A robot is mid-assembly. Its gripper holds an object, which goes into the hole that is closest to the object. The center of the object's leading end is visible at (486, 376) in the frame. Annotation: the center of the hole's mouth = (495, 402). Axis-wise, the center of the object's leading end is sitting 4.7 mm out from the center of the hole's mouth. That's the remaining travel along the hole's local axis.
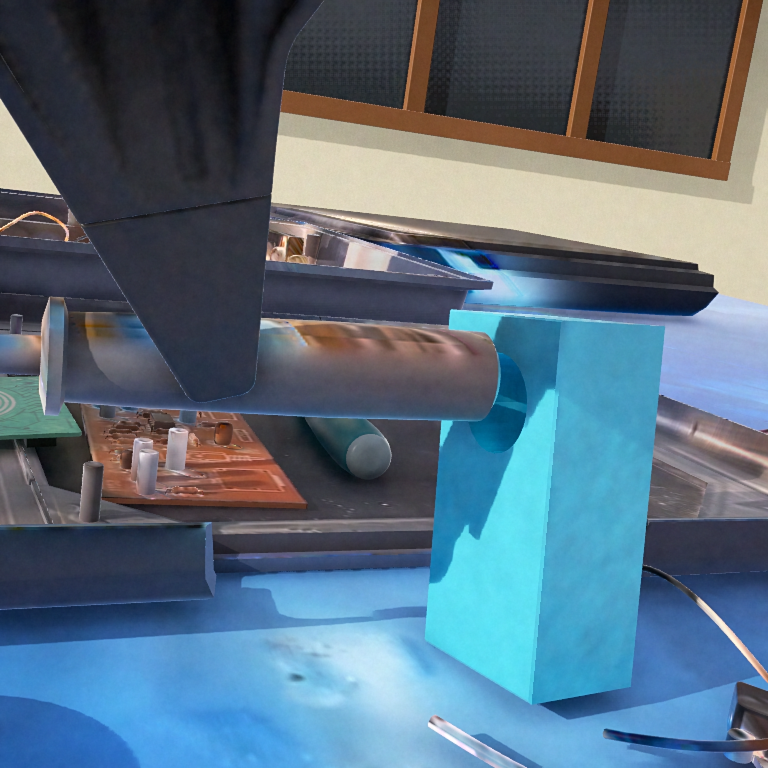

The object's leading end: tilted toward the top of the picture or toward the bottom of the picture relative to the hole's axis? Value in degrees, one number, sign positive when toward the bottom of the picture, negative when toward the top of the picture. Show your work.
Leading end at (486, 376)
50 mm back along its center line: (227, 364)
If it were straight, that would be at (244, 371)
The difference has a component of 7.4 px toward the top of the picture
At about 5.81 px/mm, that's 7.4 / 5.81 = 1.3 mm
Its back end leans asin(1.3 / 50) = 1° that way, so its leading end points toward the bottom of the picture
Final answer: 1
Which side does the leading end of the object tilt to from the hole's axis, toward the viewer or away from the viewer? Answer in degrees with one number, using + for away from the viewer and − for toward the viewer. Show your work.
Leading end at (486, 376)
50 mm back along its center line: (227, 364)
If it were straight, that would be at (244, 371)
The difference has a component of 22.9 px away from the viewer
At about 2.26 px/mm, that's 22.9 / 2.26 = 10.1 mm
Its back end leans asin(10.1 / 50) = 12° that way, so its leading end points toward the viewer
Final answer: -12
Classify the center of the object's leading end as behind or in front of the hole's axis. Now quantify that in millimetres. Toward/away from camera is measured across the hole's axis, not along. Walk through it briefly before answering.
Leading end at (486, 376), hole at (495, 402)
Gap along the axis ≈ 4.7 mm
Pushed straight in, it lands at (505, 377)
Its miss has a component of 10.1 px toward the viewer
Scale that way ≈ 3.1 px/mm
Offset = 10.1 / 3.1 = 3.3 mm
Final answer: In front, 3.3 mm
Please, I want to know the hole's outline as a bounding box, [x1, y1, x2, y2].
[466, 352, 527, 453]
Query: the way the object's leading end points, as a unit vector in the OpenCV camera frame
[0.94, 0.04, 0.33]
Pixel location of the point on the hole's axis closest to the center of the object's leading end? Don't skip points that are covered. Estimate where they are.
(475, 402)
